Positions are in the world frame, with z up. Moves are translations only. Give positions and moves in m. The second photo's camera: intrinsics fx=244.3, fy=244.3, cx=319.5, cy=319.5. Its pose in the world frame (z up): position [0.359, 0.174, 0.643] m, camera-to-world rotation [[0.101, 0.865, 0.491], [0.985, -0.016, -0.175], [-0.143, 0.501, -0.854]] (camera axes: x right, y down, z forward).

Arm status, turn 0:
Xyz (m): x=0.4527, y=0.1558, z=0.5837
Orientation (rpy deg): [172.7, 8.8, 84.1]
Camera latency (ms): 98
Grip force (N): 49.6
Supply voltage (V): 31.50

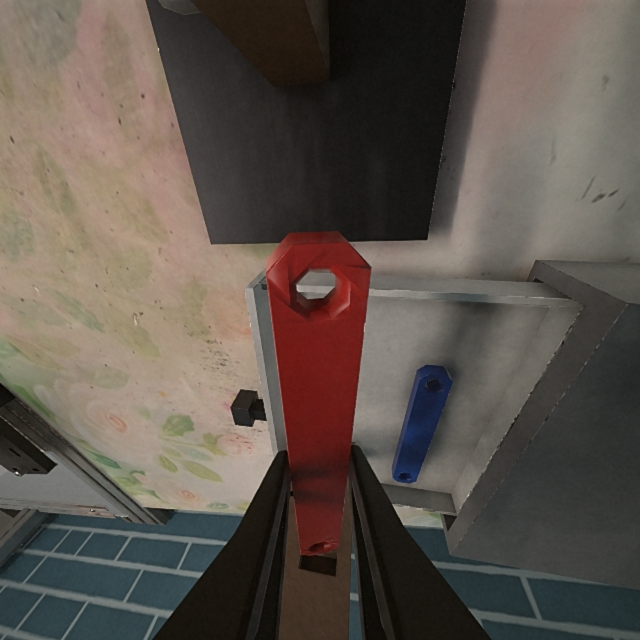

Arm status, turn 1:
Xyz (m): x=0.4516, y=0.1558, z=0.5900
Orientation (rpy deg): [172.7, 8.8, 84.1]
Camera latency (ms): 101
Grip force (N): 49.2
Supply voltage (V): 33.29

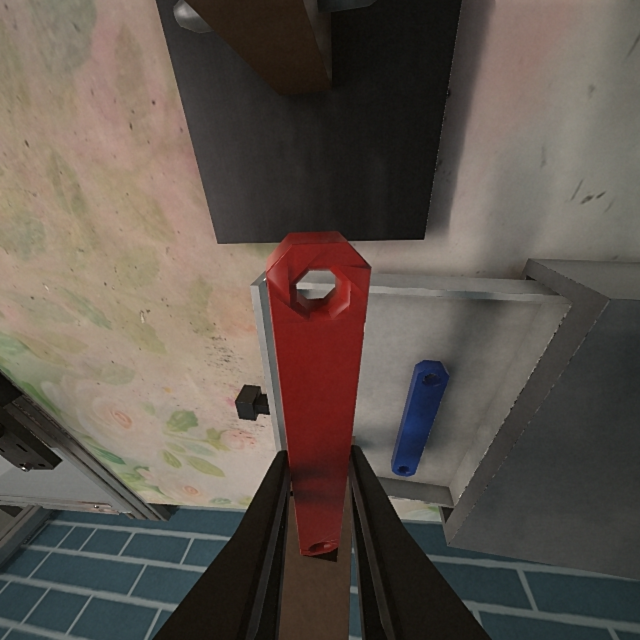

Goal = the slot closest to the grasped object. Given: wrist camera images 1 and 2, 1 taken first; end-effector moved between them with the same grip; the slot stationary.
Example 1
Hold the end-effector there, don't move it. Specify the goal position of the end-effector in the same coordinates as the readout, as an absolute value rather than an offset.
x=0.4516, y=0.1558, z=0.5900

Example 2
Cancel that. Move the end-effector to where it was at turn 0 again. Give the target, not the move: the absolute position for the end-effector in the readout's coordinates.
x=0.4527, y=0.1558, z=0.5837
